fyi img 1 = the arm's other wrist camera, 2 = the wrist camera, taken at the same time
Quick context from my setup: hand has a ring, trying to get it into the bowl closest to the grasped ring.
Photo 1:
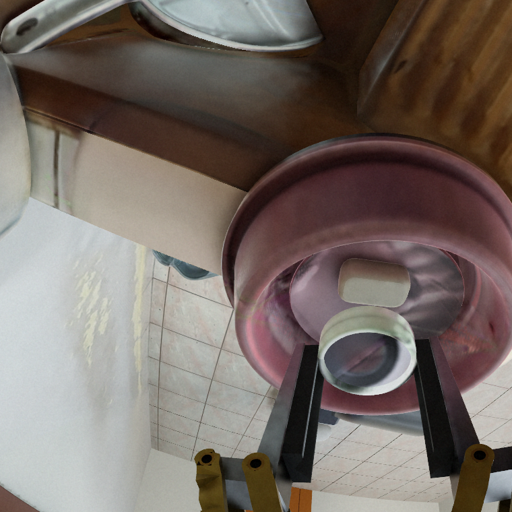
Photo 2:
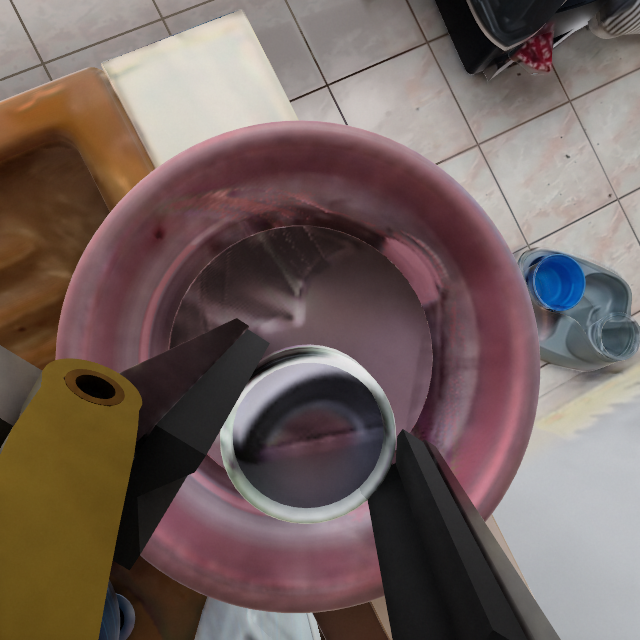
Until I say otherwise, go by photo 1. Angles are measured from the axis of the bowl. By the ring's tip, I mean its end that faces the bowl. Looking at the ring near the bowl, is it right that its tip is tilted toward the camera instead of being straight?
No
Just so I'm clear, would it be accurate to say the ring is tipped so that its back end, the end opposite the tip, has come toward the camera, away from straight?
Yes
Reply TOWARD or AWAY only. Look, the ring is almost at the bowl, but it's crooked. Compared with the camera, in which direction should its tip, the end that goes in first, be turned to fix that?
TOWARD
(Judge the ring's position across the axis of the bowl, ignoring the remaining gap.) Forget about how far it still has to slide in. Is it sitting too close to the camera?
Yes
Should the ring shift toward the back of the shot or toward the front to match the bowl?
Toward the back
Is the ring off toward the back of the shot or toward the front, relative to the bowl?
Toward the front
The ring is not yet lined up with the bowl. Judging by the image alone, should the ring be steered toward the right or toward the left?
Toward the right
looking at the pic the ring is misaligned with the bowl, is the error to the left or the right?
to the left
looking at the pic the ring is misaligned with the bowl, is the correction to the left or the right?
to the right
